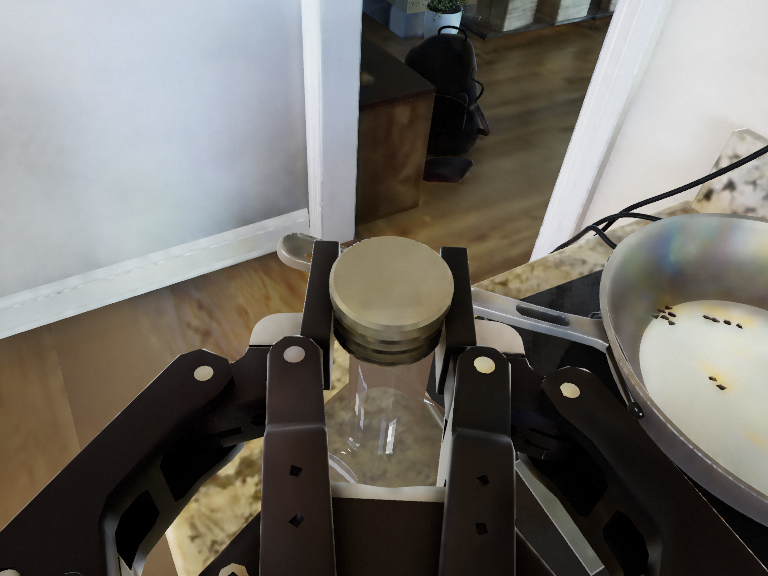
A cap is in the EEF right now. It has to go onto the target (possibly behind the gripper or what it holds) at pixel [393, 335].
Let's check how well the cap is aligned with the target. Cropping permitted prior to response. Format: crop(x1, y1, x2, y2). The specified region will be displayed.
crop(270, 230, 470, 430)
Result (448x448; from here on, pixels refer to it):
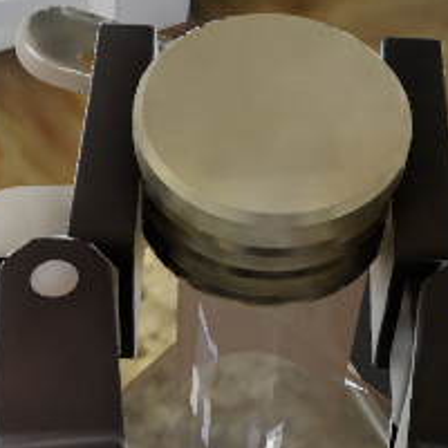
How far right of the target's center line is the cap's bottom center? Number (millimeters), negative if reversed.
-2.0
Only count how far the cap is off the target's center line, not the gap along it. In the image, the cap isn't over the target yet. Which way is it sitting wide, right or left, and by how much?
Left, 2.0 mm
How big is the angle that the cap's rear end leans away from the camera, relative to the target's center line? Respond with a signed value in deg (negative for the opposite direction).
-5
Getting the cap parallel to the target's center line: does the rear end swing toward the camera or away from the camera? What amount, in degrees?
away, 5 deg
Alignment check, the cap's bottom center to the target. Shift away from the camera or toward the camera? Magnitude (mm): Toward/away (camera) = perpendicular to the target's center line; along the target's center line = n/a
away, 3.8 mm
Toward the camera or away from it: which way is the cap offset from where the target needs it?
Toward
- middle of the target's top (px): (276, 236)
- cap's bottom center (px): (264, 198)
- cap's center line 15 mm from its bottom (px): (272, 118)
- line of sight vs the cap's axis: 37 deg
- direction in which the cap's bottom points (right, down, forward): [-0.06, 0.64, 0.77]
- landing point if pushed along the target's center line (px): (258, 257)
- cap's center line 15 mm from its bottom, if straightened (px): (273, 109)
